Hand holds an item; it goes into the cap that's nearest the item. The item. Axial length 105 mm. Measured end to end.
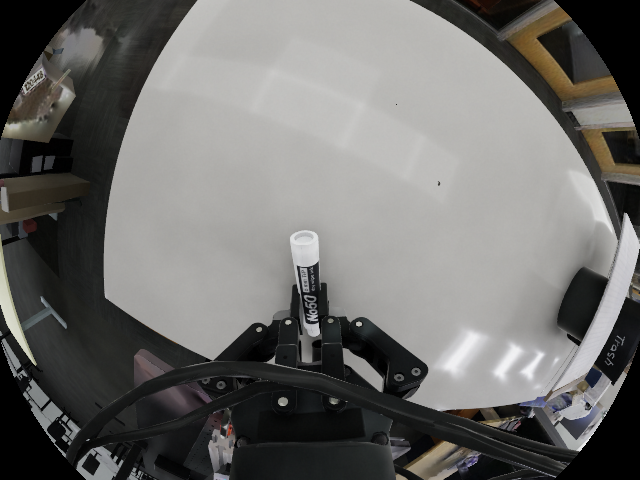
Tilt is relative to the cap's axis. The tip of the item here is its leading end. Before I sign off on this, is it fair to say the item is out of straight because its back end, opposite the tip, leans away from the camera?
No

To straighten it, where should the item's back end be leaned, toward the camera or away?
It should be leaned away from the camera.

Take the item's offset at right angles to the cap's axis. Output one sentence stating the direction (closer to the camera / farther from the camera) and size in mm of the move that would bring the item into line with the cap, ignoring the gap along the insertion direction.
Move it 2.9 mm closer to the camera.

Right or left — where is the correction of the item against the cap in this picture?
Right

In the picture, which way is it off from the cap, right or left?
left

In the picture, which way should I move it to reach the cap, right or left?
right
